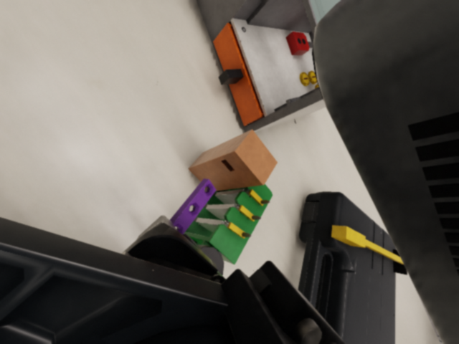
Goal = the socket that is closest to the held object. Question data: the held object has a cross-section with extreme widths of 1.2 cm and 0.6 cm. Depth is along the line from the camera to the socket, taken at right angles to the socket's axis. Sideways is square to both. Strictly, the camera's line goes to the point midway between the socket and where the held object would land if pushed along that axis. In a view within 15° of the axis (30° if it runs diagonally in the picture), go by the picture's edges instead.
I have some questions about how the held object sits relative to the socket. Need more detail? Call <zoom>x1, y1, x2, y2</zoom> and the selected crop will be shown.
<zoom>130, 120, 250, 240</zoom>
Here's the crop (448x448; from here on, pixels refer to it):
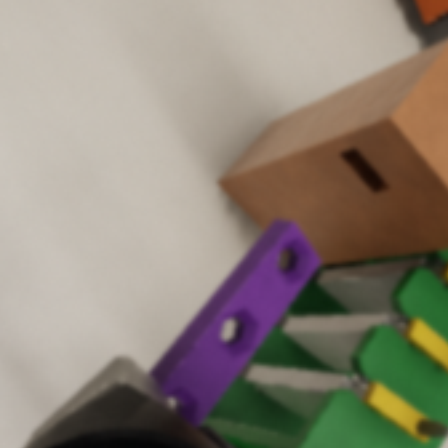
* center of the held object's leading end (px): [299, 240]
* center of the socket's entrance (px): [364, 170]
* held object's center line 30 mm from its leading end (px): [207, 357]
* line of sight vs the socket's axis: 59°
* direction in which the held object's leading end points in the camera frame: [0.51, -0.69, 0.51]
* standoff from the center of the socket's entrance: 0.025 m
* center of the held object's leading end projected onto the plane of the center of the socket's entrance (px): [363, 157]
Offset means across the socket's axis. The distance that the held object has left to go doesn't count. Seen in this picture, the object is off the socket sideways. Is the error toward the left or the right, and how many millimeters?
Toward the left, 2 mm
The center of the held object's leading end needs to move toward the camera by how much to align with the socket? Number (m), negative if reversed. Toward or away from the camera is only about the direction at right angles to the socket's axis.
-0.004
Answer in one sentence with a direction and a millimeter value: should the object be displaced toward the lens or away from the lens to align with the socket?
It should be displaced 4 mm away from the lens.
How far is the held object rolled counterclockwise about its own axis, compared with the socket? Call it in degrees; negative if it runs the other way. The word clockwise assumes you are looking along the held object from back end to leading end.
-17
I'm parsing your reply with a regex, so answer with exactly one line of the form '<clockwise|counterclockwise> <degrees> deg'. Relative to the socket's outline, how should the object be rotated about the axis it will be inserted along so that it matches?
counterclockwise 17 deg
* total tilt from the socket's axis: 1°
